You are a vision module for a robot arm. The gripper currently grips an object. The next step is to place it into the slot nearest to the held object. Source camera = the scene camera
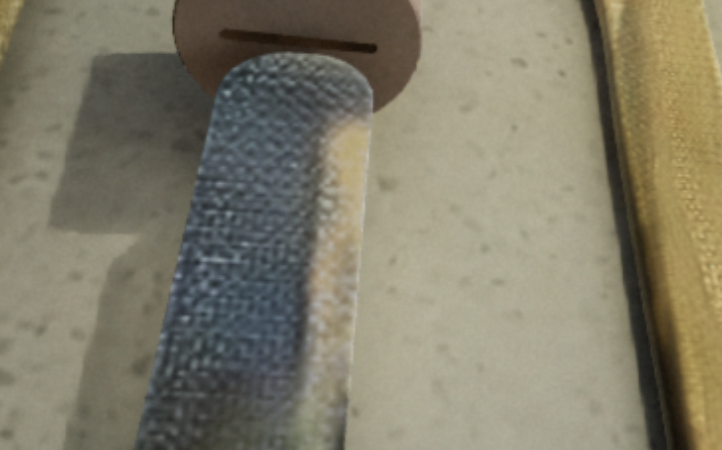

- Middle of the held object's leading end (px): (299, 54)
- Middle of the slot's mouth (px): (298, 41)
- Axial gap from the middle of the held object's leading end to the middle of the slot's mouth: 0.0033 m
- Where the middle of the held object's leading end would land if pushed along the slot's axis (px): (300, 42)
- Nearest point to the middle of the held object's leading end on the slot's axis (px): (297, 53)
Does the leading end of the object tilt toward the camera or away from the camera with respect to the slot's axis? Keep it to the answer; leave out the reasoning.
Toward
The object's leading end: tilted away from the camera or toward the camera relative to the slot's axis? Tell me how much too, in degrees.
Toward, 3°
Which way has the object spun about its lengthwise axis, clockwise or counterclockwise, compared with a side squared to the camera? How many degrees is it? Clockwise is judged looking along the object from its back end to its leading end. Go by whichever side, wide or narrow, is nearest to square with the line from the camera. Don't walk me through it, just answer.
Counterclockwise, 8°
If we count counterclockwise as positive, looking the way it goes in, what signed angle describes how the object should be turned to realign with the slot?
-6°
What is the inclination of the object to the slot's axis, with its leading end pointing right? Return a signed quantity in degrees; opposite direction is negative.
1
